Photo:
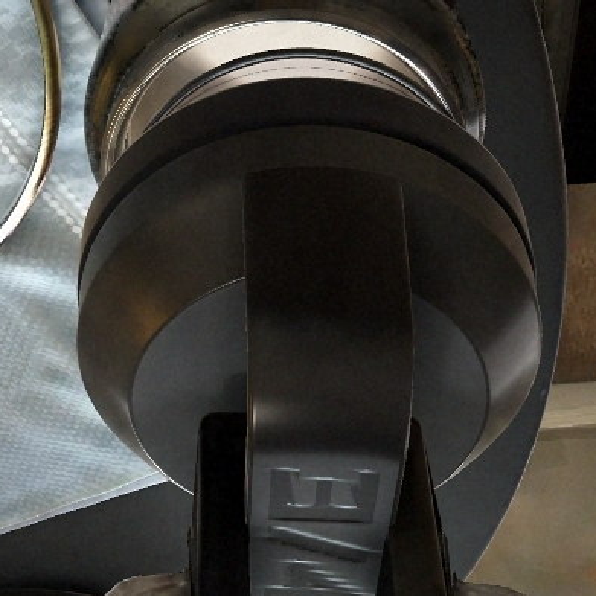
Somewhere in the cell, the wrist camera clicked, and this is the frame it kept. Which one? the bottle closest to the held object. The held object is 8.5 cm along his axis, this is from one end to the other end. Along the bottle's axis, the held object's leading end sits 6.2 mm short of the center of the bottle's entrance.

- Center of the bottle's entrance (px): (283, 187)
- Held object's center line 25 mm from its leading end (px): (301, 285)
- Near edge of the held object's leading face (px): (296, 44)
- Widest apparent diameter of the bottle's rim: 348 px
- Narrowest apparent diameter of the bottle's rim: 291 px
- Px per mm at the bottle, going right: 5.0
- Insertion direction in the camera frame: [0.05, -0.64, 0.77]
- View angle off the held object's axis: 36°
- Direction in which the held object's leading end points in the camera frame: [0.04, -0.66, 0.75]
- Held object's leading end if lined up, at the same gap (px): (283, 204)
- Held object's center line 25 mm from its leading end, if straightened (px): (300, 282)
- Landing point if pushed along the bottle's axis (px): (297, 185)
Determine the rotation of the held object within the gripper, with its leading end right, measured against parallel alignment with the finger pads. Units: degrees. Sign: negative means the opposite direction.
0
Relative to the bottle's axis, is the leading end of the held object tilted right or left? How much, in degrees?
0°
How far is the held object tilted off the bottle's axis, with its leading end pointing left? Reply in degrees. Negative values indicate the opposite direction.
0
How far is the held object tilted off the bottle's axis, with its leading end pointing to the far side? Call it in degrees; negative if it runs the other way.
-1
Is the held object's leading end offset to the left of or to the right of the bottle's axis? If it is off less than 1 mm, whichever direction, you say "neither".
Right
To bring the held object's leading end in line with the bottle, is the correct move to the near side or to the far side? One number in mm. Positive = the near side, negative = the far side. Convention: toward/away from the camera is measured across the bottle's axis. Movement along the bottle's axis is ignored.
0
